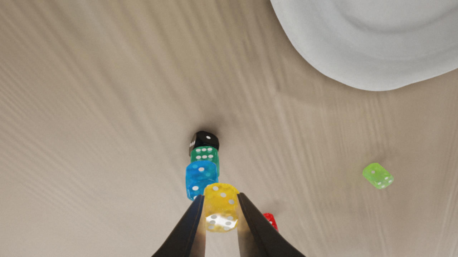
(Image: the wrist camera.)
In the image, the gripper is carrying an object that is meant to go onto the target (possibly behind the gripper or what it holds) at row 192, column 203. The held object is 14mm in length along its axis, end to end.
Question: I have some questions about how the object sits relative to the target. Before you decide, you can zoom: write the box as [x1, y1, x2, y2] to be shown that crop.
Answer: [150, 157, 250, 257]
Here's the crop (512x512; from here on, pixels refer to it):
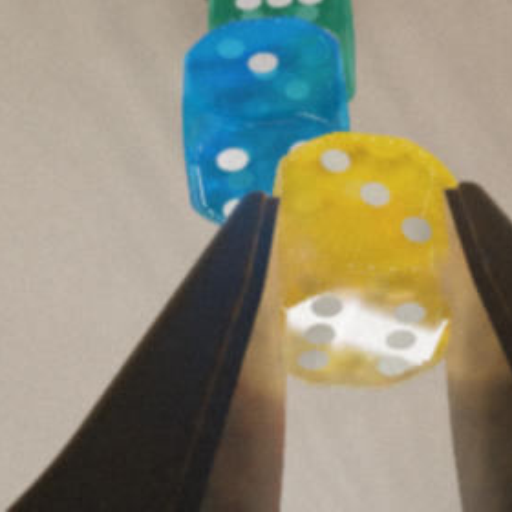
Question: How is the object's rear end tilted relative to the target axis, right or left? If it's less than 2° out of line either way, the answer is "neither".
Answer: left
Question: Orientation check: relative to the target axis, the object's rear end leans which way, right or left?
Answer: left
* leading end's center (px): (356, 188)
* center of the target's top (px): (271, 181)
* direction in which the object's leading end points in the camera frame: [-0.06, -0.50, 0.86]
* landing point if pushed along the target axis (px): (353, 168)
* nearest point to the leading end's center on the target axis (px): (272, 201)
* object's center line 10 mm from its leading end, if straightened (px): (370, 289)
